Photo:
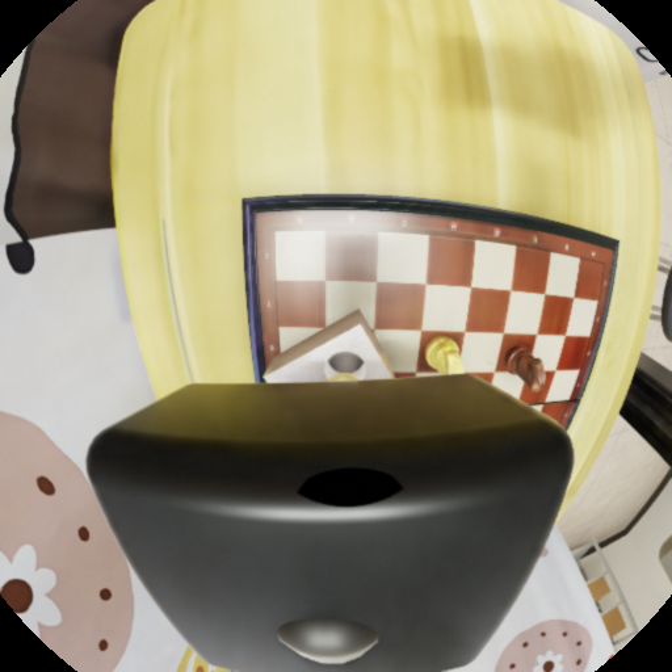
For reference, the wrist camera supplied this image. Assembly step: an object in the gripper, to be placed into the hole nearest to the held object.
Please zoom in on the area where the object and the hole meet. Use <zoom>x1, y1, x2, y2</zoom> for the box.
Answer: <zoom>290, 310, 430, 450</zoom>
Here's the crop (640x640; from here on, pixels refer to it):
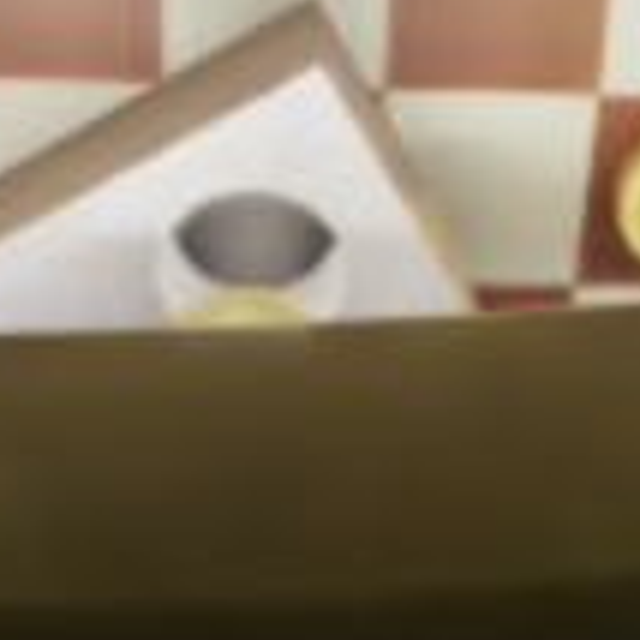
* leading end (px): (248, 355)
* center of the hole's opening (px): (252, 276)
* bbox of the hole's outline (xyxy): [157, 190, 346, 357]
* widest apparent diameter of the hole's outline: 189 px
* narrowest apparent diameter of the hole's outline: 166 px
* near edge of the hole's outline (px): (255, 190)
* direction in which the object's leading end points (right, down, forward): [0.04, -0.54, 0.84]
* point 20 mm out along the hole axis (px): (248, 350)
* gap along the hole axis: 11.5 mm
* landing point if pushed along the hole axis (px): (250, 313)
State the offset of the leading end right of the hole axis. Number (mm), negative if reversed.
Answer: 0.0
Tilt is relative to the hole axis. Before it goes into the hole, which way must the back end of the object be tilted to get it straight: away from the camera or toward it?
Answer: The back end must be tilted 11.6° toward the camera.
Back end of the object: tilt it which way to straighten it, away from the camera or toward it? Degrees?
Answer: Toward the camera, 11.6°
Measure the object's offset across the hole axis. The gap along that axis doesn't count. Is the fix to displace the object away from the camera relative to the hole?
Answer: No
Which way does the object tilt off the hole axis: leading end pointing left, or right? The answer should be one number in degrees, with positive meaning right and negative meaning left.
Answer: -0.7
